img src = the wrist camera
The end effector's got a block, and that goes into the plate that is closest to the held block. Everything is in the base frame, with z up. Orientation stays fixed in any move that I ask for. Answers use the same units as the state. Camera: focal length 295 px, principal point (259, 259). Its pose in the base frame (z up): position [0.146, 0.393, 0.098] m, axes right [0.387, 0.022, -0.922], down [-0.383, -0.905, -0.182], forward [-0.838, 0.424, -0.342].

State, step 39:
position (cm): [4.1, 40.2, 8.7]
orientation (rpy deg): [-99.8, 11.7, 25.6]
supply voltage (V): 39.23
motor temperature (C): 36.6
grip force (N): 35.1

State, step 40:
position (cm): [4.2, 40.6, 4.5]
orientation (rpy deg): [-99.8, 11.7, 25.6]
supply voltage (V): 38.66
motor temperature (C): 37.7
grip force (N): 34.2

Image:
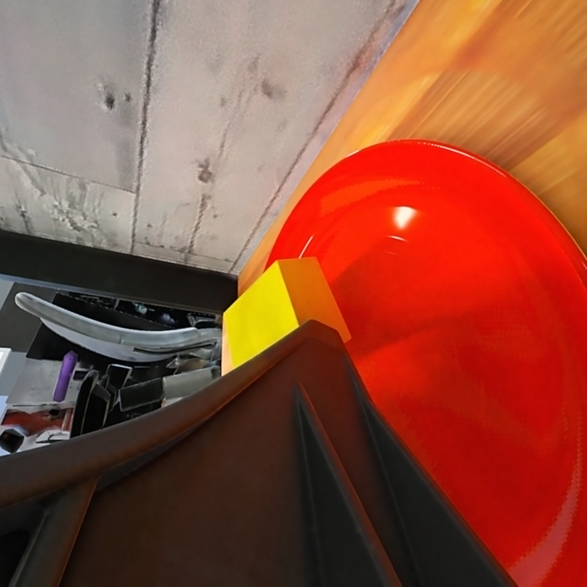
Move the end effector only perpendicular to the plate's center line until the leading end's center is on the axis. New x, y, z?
[4.0, 39.2, 4.5]
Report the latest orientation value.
[-99.8, 11.7, 25.6]
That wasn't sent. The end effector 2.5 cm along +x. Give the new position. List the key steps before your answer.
Now at [4.2, 40.6, 4.5]
Move by [2.5, 0.0, 0.0]
x: 4.2 + 2.5 = 6.7
y: 40.6 + 0.0 = 40.6
z: 4.5 + 0.0 = 4.5
Answer: [6.7, 40.6, 4.5]
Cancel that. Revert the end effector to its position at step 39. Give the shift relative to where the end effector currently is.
[-0.1, -0.4, 4.2]
